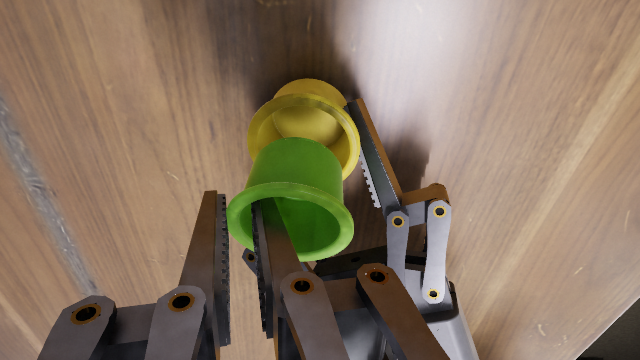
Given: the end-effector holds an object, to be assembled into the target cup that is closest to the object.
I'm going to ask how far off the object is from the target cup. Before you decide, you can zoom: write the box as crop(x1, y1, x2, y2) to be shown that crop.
crop(210, 60, 410, 260)
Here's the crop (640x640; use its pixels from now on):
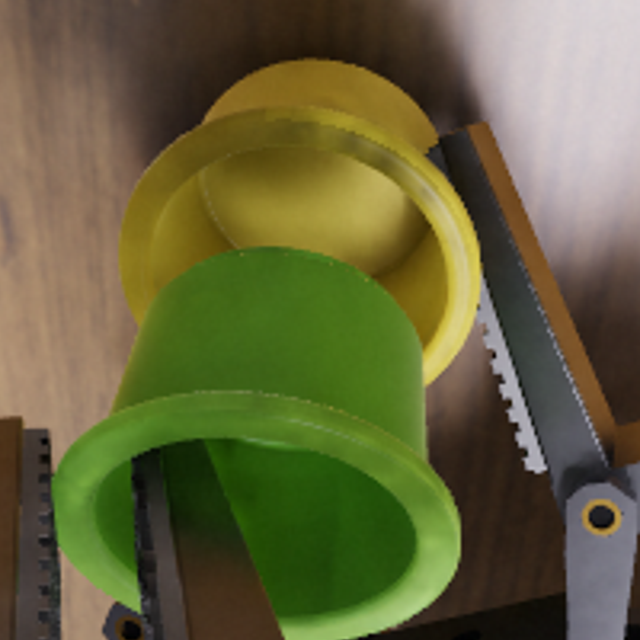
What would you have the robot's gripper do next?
Swing the object's rear end 10.5° toward the viewer, pivoting on its leading end. Then push it straight in.
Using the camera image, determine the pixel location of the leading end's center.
(283, 341)
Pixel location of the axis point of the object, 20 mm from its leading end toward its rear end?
(267, 452)
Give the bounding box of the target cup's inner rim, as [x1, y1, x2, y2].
[148, 146, 447, 401]
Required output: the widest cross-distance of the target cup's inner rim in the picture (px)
300
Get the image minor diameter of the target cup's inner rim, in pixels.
249
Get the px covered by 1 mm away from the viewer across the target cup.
5.5
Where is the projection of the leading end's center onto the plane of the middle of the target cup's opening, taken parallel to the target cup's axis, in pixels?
(294, 286)
